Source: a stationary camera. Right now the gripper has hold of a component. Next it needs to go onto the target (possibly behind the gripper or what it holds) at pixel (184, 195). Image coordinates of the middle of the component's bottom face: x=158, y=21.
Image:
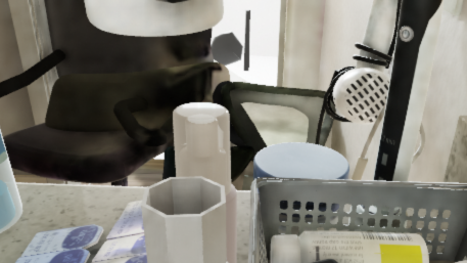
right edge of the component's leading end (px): x=223, y=19
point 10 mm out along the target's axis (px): x=183, y=168
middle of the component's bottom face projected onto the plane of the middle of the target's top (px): x=172, y=206
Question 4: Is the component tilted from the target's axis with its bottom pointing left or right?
right
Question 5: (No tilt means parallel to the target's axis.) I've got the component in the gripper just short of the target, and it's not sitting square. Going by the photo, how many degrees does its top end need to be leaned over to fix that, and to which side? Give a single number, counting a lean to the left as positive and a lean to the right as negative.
-3°
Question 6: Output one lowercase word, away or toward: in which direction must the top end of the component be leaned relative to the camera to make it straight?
away
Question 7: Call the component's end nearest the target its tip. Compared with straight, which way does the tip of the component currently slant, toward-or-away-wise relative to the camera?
Away from the camera
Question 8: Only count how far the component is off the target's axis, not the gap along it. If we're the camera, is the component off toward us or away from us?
toward us
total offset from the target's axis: 7.8 mm
